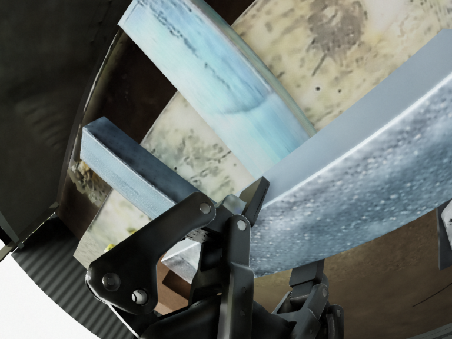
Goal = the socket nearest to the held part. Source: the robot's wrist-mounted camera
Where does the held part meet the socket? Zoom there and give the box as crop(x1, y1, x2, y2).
crop(80, 79, 340, 339)
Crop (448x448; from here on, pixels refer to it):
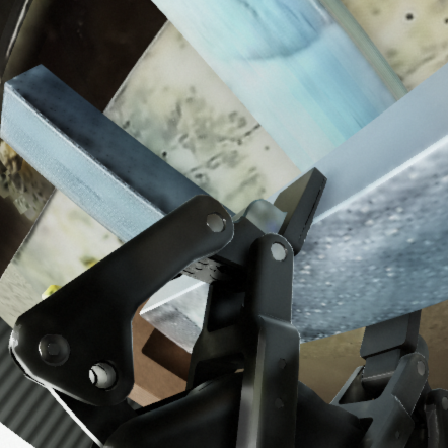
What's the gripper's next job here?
Tilt the held part's rear end 3 degrees left and 7 degrees up in the image, pivoting on its leading end. Shift the held part 11.7 mm right and 15.9 mm down in the image. Then guide it straight in.
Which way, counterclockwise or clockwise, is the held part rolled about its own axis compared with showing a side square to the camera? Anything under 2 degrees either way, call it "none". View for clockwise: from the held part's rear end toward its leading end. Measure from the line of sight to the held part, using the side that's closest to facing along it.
counterclockwise
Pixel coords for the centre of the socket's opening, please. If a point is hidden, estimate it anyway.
[188, 345]
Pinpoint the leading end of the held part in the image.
[189, 310]
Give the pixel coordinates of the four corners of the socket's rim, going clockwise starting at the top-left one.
[173, 298], [231, 337], [205, 393], [140, 351]
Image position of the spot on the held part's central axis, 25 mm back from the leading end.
[207, 303]
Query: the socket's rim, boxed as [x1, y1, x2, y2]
[140, 298, 231, 393]
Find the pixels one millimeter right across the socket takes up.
1.3
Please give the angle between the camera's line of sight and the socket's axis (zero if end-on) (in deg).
28
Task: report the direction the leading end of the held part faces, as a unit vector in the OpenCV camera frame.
[-0.56, 0.50, 0.66]
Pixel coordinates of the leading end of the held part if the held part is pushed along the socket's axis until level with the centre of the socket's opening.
[175, 321]
